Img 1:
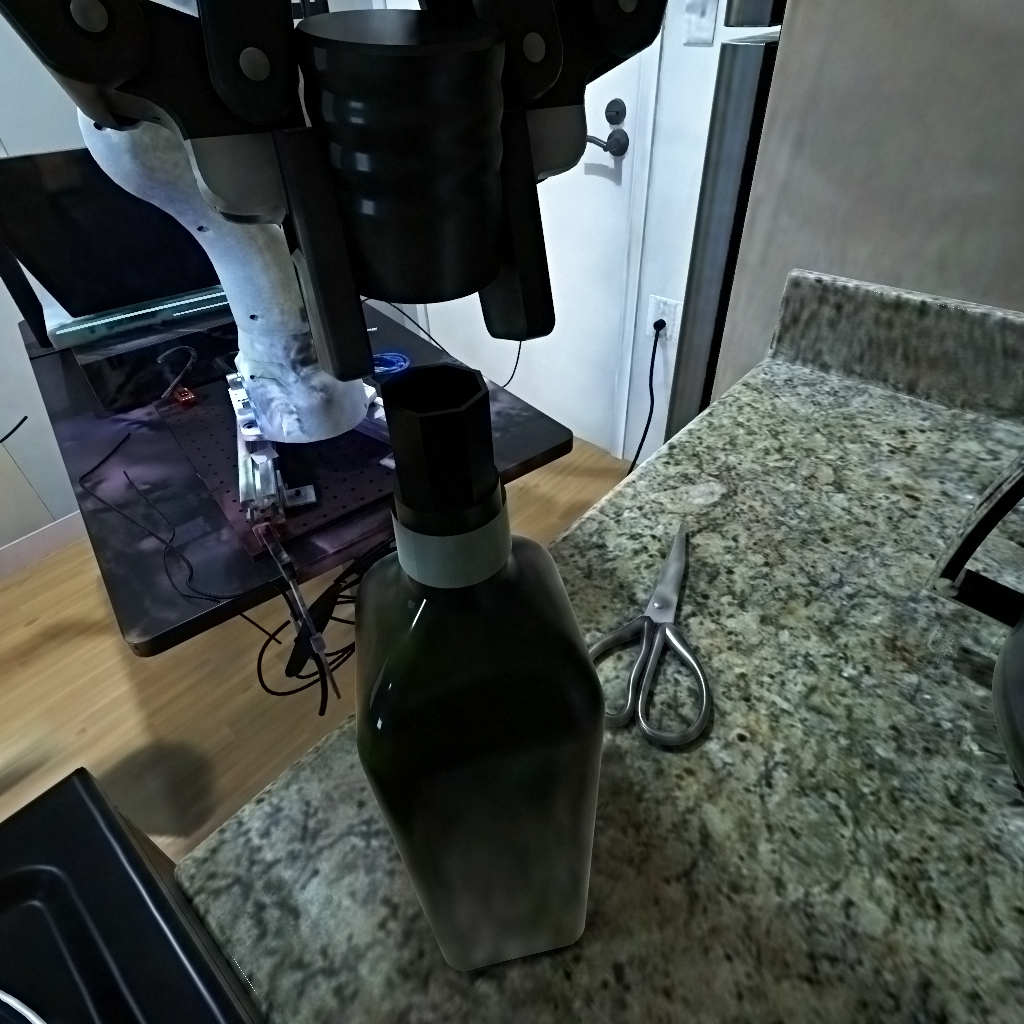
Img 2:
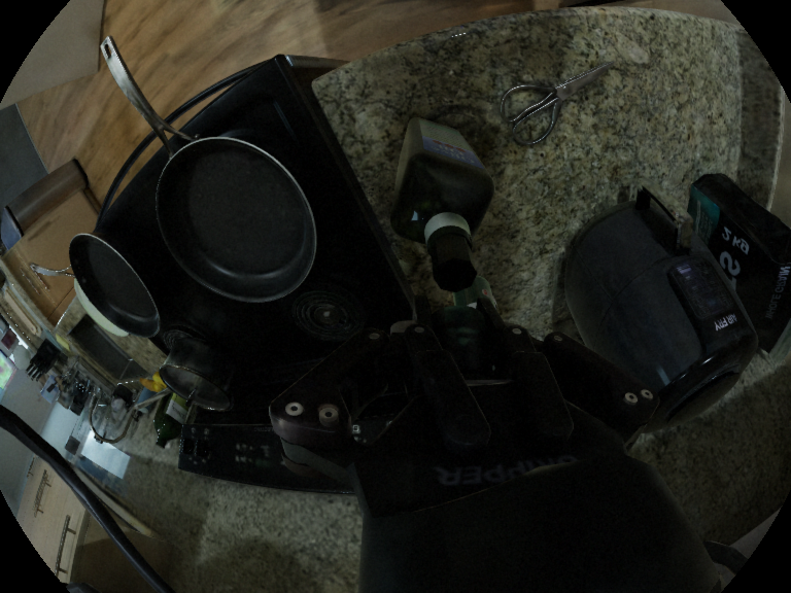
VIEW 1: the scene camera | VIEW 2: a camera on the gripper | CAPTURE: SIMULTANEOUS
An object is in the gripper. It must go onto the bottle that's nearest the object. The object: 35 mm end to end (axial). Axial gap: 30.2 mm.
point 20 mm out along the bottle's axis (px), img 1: x=421, y=301
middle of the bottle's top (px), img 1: x=433, y=387
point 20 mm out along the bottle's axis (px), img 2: x=459, y=299
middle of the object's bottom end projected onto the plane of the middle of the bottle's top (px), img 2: x=450, y=286
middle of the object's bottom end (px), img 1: x=418, y=264
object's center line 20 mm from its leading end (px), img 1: x=408, y=143
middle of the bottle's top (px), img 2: x=455, y=276
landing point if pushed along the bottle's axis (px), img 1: x=437, y=405

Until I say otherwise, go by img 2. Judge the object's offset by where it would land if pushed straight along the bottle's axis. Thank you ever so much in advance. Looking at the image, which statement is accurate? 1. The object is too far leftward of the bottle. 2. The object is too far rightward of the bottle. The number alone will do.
1
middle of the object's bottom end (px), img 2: x=455, y=323

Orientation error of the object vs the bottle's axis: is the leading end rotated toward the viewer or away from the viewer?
toward

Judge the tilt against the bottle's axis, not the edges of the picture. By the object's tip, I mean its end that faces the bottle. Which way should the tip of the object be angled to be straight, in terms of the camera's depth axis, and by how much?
Away from the camera, 7°

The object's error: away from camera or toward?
Away from the camera.

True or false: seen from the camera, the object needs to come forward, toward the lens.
True

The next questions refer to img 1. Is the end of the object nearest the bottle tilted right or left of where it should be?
left

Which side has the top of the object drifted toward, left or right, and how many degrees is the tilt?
Right, 3°

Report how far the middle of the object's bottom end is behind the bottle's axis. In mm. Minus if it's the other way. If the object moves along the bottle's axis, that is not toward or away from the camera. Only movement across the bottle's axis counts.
-8

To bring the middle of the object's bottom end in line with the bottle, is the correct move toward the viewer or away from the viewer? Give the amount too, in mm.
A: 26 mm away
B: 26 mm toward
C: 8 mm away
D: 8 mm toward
C
